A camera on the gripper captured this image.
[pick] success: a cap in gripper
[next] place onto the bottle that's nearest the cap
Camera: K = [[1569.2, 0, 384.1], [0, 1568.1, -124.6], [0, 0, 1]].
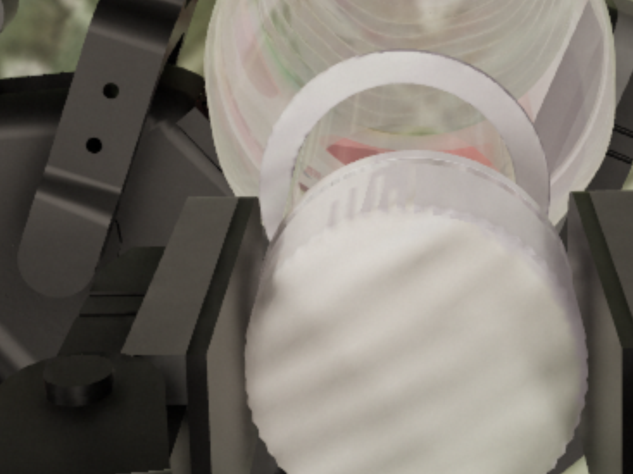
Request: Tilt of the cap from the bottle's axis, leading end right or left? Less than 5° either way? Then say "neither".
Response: neither

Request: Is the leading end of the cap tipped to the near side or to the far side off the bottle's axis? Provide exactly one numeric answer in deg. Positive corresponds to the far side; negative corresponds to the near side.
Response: 0

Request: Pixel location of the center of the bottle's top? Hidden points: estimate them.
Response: [404, 192]

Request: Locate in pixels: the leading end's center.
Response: [416, 301]

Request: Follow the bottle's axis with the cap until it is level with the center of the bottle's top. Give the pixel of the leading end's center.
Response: [418, 213]

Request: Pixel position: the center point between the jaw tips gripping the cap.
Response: [415, 314]

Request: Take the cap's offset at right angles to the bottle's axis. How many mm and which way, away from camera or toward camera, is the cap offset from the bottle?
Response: 2 mm away from the camera.

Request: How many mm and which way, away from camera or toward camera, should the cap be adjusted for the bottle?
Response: 2 mm toward the camera.
